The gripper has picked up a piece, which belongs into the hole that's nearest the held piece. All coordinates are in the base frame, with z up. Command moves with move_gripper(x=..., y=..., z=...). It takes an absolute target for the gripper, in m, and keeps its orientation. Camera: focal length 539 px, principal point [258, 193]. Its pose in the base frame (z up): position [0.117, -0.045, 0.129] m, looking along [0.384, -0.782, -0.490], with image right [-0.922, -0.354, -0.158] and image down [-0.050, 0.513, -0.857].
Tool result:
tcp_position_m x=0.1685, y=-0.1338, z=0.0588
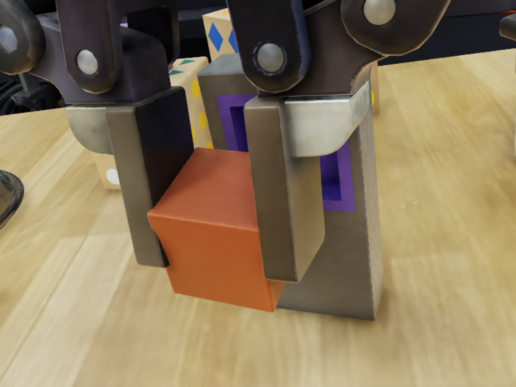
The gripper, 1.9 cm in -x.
move_gripper(x=0.1495, y=-0.1338, z=0.0588)
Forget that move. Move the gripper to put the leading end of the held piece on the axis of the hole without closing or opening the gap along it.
move_gripper(x=0.1684, y=-0.1338, z=0.0562)
